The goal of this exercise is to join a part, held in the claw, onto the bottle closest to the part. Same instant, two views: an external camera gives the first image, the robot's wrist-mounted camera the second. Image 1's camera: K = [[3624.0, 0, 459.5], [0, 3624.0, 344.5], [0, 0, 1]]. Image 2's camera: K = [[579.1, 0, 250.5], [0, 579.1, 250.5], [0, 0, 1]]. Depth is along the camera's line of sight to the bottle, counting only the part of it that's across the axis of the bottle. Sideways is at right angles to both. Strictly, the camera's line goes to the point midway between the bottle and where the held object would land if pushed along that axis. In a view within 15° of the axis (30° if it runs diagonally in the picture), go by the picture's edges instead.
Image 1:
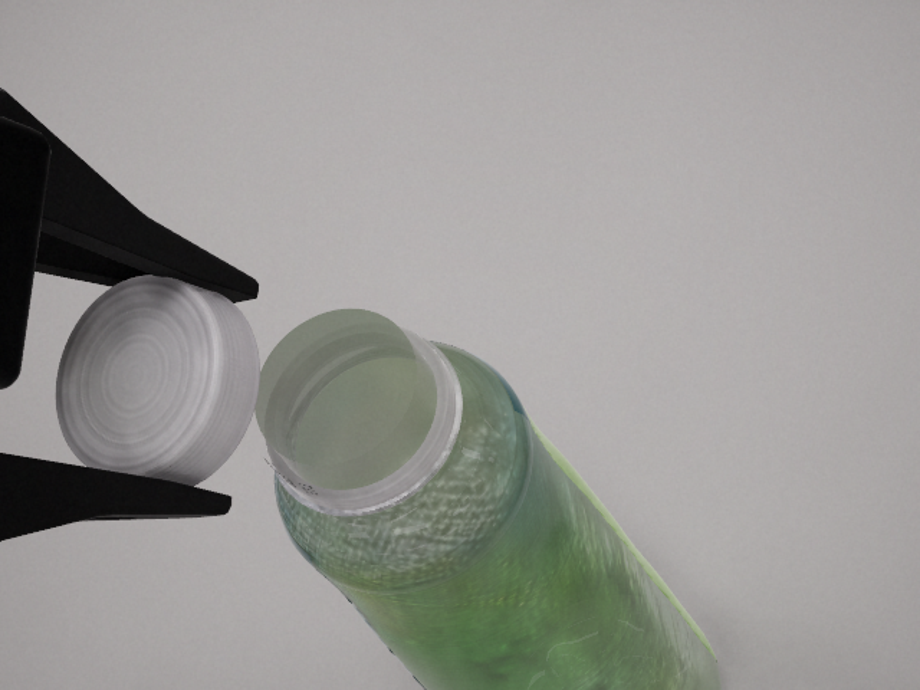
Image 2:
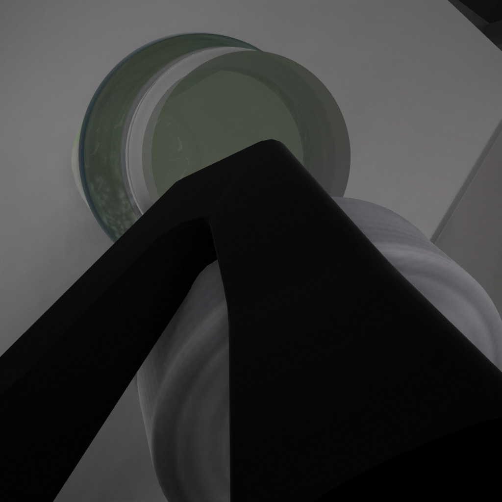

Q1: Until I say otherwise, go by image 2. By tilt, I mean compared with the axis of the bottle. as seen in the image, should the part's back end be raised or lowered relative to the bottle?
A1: it should be raised.

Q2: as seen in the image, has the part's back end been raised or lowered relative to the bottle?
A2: it's been lowered.

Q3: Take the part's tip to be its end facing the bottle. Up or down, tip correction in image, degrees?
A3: Down 17°

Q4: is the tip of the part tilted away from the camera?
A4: no

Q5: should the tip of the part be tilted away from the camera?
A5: yes

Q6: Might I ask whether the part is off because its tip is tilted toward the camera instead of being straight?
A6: Yes

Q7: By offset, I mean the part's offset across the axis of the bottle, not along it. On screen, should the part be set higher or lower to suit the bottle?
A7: higher
